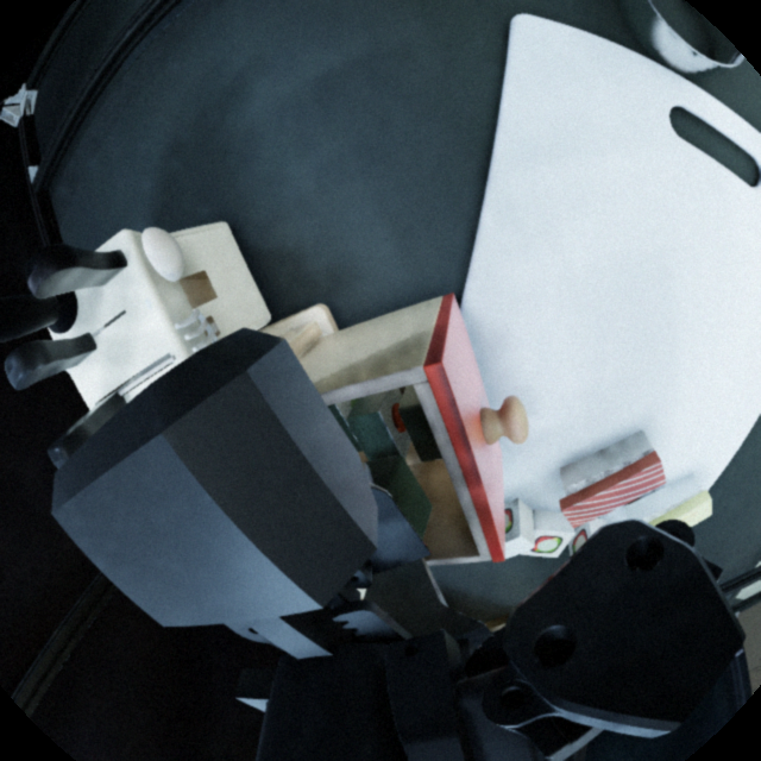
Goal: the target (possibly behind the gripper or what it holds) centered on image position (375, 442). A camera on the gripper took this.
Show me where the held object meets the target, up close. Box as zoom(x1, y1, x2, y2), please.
zoom(310, 380, 480, 550)
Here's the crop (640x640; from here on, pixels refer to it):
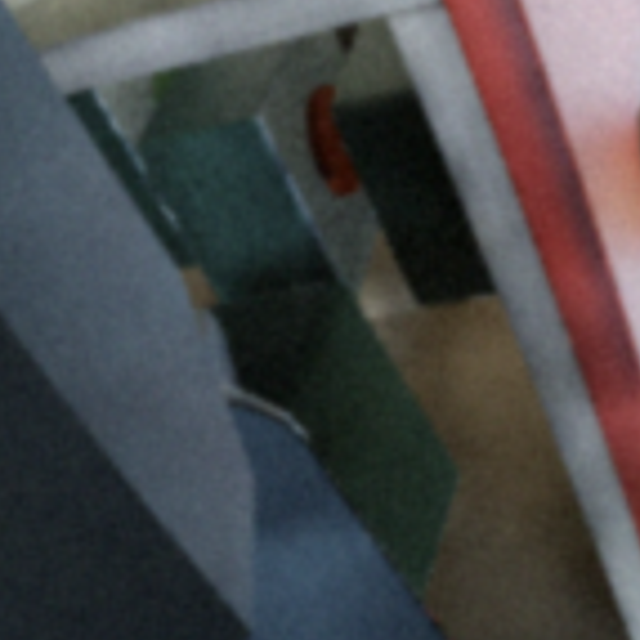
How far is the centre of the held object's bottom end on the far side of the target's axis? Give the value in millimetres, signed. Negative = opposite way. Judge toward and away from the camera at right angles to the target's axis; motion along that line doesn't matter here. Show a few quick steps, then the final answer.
Leading end at (290, 397), target at (245, 233)
Gap along the axis ≈ 25.9 mm
Pushed straight on, it lands at (330, 273)
Its miss has a component of 8.5 px further from the camera
Scale that way ≈ 4.98 px/mm
Offset = 8.5 / 4.98 = 1.7 mm
Answer: 1.7
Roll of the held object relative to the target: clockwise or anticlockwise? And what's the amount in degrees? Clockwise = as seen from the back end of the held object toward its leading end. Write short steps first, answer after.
Across its leading end, its midline runs from (181, 411) to (411, 379)
Matched to the target, that would run from (176, 403) to (416, 387)
So it's rolled about 5° anticlockwise
Answer: Anticlockwise, 5°
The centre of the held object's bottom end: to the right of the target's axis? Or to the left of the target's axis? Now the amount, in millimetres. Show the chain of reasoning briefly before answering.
Leading end at (290, 397), target at (245, 233)
Gap along the axis ≈ 25.9 mm
Pushed straight on, it lands at (330, 273)
Its miss has a component of 93.7 px to the right
Scale that way ≈ 6.77 px/mm
Offset = 93.7 / 6.77 = 13.8 mm
Answer: Right, 13.8 mm
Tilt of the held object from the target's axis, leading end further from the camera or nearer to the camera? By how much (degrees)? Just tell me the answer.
Nearer, 2°
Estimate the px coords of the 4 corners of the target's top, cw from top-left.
(129, 149), (259, 118), (357, 312), (233, 332)
